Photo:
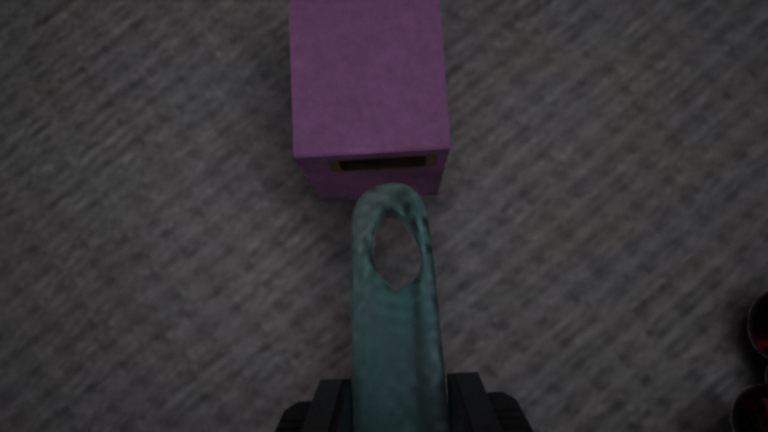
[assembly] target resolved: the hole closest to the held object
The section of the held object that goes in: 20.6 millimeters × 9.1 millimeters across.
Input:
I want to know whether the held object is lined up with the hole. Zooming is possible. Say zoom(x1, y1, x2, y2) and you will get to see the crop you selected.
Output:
zoom(250, 52, 630, 432)
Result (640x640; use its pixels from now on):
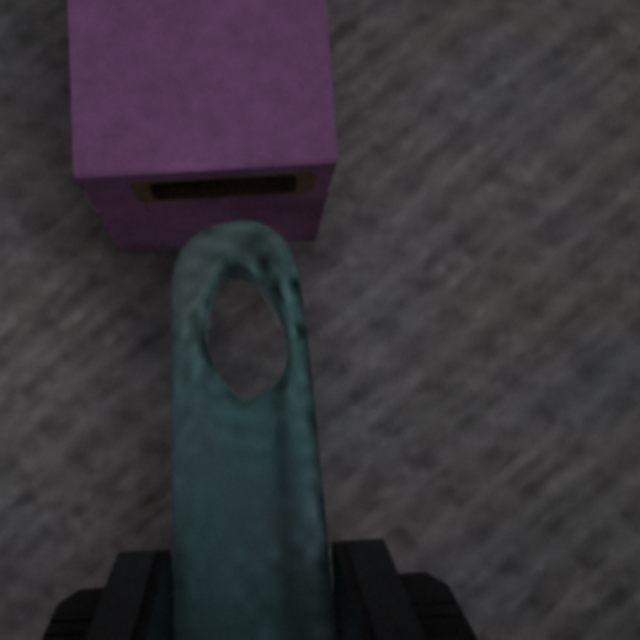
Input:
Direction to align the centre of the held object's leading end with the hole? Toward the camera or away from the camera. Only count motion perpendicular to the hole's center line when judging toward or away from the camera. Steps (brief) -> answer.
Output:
Leading end at (234, 227), hole at (224, 187)
Gap along the axis ≈ 5.5 mm
Pushed straight in, it lands at (232, 191)
Its miss has a component of 4.2 px away from the camera
Scale that way ≈ 1.65 px/mm
Offset = 4.2 / 1.65 = 2.5 mm
=> Toward
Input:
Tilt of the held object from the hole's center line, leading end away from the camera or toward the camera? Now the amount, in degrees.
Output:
Away, 5°
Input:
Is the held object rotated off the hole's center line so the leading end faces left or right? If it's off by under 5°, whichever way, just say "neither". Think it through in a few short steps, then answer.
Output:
Leading end at (234, 227)
50 mm back along its center line: (254, 573)
If it were straight, that would be at (254, 572)
The difference has a component of 0.2 px left
At about 7.17 px/mm, that's 0.2 / 7.17 = 0.0 mm
Its rear end leans asin(0.0 / 50) = 0° that way
=> neither
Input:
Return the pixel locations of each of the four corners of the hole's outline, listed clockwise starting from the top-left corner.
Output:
(148, 183), (298, 174), (295, 191), (154, 200)
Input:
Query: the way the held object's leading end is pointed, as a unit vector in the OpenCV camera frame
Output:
[-0.05, -0.96, 0.26]
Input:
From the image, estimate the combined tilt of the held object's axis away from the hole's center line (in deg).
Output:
5°
